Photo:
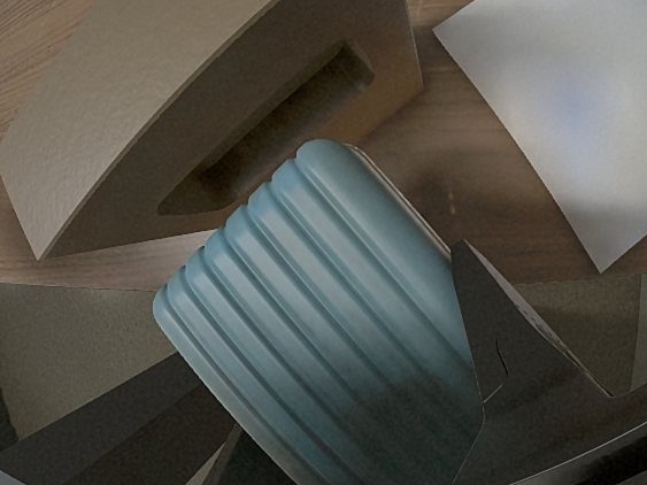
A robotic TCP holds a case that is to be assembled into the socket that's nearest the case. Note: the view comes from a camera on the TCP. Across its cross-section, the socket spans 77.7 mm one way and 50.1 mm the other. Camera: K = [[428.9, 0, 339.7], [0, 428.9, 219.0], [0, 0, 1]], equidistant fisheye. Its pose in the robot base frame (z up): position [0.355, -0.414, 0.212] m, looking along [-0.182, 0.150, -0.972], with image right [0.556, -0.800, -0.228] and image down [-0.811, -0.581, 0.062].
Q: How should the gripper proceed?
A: Tilt the case's rear end 4° left, pivoting on its leading end. Move the case 19.5 mm right and 1.7 mm farther from the camera. Then slide it straight in.
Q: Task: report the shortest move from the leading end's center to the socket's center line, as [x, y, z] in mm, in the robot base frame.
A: [17.3, -5.3, -7.6]
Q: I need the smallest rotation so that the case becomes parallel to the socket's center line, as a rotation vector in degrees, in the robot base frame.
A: [0, 0, -4]
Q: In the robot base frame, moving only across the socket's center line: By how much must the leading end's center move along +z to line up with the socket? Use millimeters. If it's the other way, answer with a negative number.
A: -7.6
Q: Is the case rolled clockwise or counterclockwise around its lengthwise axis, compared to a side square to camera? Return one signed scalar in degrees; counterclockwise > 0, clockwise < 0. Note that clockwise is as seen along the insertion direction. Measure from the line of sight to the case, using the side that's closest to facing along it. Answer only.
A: +20
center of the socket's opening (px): [272, 138]
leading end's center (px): [249, 215]
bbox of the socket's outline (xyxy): [144, 27, 380, 219]
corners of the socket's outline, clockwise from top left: [144, 219], [351, 27], [380, 78], [225, 211]
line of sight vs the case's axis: 76°
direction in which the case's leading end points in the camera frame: [-0.65, -0.75, 0.10]
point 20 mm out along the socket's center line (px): [309, 188]
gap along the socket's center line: 16.0 mm
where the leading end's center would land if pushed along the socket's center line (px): [220, 174]
